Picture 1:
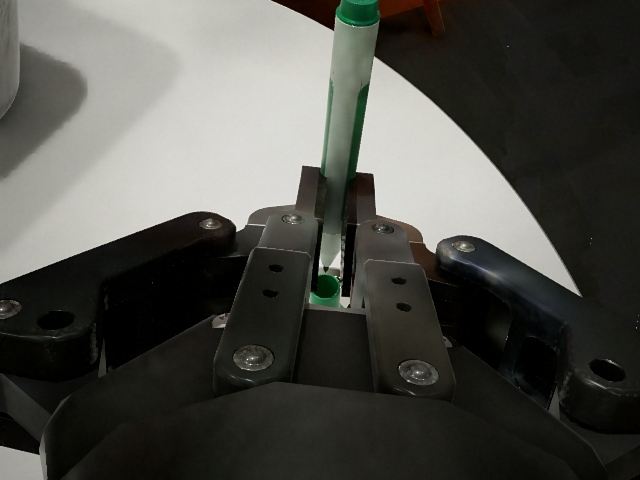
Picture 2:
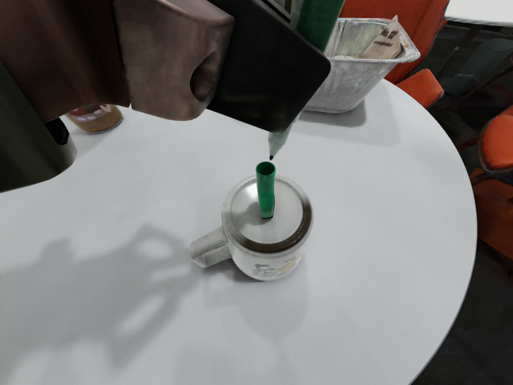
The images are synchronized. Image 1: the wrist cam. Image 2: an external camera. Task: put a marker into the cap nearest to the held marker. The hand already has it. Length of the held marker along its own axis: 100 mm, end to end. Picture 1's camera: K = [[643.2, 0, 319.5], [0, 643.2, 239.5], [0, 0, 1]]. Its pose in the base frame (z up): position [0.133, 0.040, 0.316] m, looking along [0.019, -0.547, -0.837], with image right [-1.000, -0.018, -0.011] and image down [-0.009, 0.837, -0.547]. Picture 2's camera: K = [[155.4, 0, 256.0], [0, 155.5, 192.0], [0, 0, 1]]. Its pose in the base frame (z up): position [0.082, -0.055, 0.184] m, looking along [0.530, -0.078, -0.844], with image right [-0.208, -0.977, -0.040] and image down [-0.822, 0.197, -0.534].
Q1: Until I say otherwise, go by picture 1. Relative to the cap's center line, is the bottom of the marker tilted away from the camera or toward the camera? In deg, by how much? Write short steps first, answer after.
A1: If it were straight, the marker would be seen about 30° from end-on
It's seen about 39° from end-on
Its top leans 39 - 30 = 9° away from the camera, so its bottom points toward the camera
=> Toward, 9 degrees
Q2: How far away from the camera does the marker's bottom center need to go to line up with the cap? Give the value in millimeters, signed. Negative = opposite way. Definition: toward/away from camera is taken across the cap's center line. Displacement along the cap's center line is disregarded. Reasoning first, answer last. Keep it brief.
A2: Picture 1: bottom at [325, 272], cap at [324, 286]
Picture 2: bottom at [270, 160], cap at [265, 168]
Let g be the gap along the axis, d the offset away from picture 1's camera, and s the offset to the right in picture 1
s ≈ 0.2 mm
In picture 1 it looks 4.6 mm out along the axis: 0.49 g + 0.87 d = 4.6
In picture 2 it looks 3.8 mm out along the axis: 0.66 g + 0.2 d - 0.73 s = 3.8
Solving: g = 5.3 mm, d = 2.3 mm
=> -2.3
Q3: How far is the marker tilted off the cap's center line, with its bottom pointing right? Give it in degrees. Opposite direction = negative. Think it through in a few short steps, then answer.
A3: Bottom at [325, 272]
50 mm back along its center line: [339, 162]
If it were straight, that would be at [324, 181]
The difference has a component of 14.9 px right
At about 3.56 px/mm, that's 14.9 / 3.56 = 4.2 mm
Its top leans asin(4.2 / 50) = 5° that way, so its bottom points left
=> -5
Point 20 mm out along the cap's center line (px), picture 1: [324, 256]
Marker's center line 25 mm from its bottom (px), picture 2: [284, 115]
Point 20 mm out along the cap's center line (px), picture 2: [266, 137]
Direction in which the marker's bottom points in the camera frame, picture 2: [-0.13, 0.49, 0.86]
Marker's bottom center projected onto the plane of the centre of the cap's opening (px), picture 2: [269, 167]
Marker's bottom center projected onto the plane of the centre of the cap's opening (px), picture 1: [325, 280]
